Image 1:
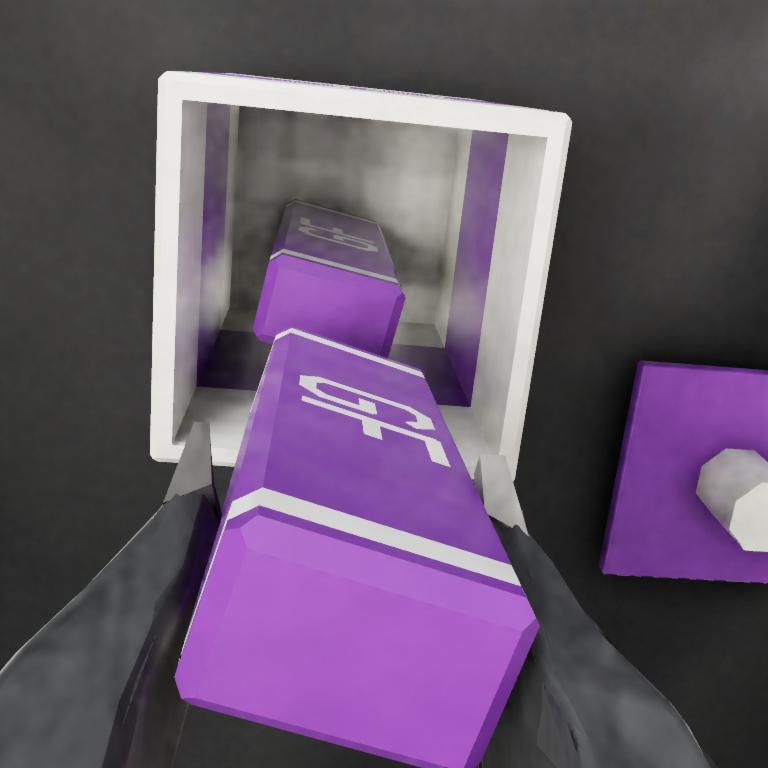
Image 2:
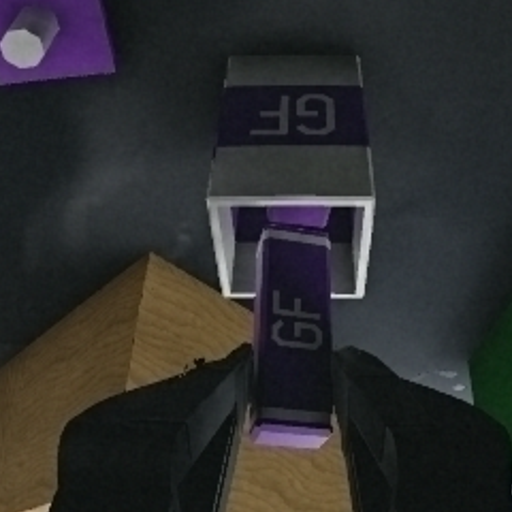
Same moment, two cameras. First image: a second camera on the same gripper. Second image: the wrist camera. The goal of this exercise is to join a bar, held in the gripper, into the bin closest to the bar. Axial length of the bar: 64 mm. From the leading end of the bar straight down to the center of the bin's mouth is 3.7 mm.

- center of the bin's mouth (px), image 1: (351, 297)
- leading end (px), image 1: (339, 392)
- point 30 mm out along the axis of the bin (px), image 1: (360, 369)
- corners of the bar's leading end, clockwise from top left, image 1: (280, 319), (430, 370), (395, 462), (248, 414)
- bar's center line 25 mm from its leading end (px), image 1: (344, 454)
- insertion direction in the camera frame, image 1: [-0.06, -0.32, 0.95]
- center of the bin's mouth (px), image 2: (291, 253)
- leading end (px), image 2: (292, 237)
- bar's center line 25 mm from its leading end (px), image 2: (292, 308)
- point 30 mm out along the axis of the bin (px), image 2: (290, 331)
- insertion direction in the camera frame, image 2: [0.02, -0.82, 0.57]
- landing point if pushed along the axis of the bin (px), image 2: (293, 229)
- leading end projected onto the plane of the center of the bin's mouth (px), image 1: (339, 383)
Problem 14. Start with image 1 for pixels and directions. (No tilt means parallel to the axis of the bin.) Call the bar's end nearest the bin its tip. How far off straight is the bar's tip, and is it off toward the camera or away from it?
5°, away from the camera
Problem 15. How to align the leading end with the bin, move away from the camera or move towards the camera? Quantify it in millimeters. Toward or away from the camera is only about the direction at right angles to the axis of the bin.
11 mm towards
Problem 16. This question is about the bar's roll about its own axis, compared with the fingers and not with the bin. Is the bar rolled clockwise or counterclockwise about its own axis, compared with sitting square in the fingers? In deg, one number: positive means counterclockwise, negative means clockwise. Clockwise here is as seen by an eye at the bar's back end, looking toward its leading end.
-14
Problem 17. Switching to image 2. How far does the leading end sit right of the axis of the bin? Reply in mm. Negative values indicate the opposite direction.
0
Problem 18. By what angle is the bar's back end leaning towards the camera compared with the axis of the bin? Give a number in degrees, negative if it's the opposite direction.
-5
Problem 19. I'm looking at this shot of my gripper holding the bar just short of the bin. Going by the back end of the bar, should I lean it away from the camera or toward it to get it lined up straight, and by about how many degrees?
Toward the camera, 5°
